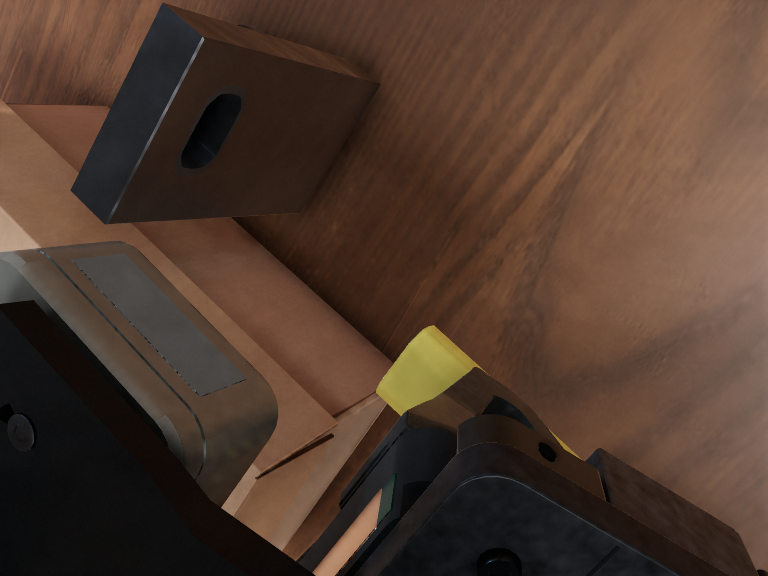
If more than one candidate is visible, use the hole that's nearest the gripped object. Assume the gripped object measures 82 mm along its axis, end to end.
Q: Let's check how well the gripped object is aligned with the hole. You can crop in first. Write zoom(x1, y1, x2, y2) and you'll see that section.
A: zoom(70, 40, 490, 460)
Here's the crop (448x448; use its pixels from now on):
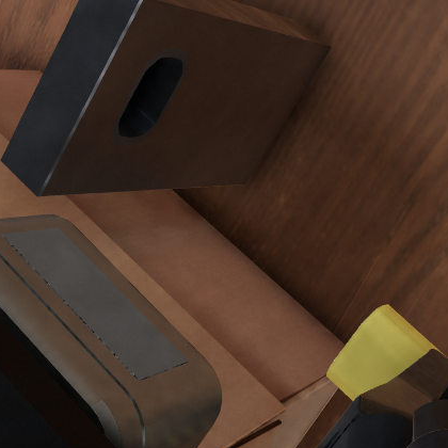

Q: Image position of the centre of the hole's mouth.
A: (150, 98)

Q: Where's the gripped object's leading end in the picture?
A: (356, 339)

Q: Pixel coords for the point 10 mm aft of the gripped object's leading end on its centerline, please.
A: (385, 366)

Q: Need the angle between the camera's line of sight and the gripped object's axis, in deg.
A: 78.4

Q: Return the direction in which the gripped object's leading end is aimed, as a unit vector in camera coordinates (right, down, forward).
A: [-0.72, -0.64, 0.28]

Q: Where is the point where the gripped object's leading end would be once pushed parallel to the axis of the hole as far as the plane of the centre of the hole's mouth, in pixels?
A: (130, 133)

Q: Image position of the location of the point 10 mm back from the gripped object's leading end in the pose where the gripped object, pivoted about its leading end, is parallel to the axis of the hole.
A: (385, 366)

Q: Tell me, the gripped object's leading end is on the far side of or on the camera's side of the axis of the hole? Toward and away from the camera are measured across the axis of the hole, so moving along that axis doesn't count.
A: Far side
